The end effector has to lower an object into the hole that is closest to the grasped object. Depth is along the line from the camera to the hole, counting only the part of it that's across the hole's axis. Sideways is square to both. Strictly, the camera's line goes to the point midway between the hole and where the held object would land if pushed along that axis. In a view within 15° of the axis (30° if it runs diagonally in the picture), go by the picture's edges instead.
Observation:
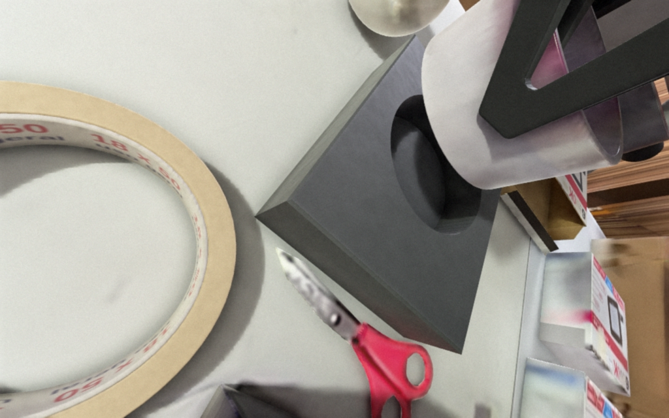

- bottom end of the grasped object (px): (472, 111)
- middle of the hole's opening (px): (442, 163)
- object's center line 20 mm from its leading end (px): (518, 91)
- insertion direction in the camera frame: [-0.55, 0.17, 0.82]
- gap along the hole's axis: 22.3 mm
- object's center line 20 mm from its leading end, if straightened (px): (518, 89)
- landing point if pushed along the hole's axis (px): (434, 130)

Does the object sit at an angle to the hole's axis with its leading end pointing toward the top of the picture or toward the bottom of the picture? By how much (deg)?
1.6° up
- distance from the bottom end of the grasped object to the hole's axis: 19.4 mm
